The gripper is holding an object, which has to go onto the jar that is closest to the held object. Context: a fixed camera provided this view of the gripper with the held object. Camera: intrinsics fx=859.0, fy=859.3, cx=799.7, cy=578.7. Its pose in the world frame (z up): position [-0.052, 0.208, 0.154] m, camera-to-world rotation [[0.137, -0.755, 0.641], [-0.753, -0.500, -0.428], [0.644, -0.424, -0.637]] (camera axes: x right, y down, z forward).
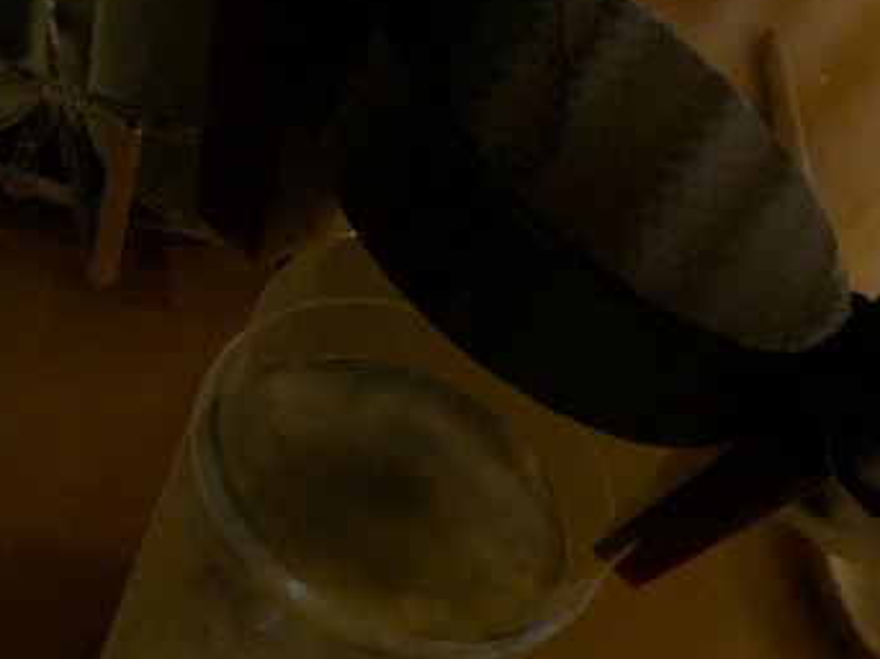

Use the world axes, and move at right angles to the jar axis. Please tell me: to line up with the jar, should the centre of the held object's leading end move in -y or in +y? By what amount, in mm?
0.7 mm -y

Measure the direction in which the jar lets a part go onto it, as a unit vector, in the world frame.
[0.00, 0.00, -1.00]

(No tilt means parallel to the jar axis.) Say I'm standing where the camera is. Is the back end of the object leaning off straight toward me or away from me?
Away

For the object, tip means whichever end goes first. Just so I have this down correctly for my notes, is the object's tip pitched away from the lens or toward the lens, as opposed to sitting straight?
Toward

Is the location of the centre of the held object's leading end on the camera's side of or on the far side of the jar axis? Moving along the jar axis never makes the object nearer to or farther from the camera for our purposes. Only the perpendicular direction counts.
far side

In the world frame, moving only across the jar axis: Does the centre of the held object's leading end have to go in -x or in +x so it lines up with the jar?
-x

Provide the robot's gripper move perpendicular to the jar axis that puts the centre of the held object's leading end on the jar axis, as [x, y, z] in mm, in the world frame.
[-8.8, -0.7, 0.0]

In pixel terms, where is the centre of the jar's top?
(486, 402)

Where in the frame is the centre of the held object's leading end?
(583, 245)

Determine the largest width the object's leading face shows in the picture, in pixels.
550

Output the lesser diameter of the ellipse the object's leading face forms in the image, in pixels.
268

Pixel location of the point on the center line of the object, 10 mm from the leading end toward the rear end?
(643, 161)

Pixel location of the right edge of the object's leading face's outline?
(769, 398)

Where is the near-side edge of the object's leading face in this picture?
(487, 374)

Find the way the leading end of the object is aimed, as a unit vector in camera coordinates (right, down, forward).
[-0.65, 0.47, 0.59]

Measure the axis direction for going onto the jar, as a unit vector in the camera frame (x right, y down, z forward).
[-0.64, 0.42, 0.64]

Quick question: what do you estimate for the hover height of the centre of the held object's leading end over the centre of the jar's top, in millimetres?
15.1

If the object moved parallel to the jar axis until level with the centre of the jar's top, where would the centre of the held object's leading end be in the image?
(512, 344)

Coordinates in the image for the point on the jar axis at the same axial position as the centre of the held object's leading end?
(560, 303)

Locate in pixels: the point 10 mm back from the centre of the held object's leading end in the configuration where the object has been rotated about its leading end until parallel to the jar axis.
(641, 164)
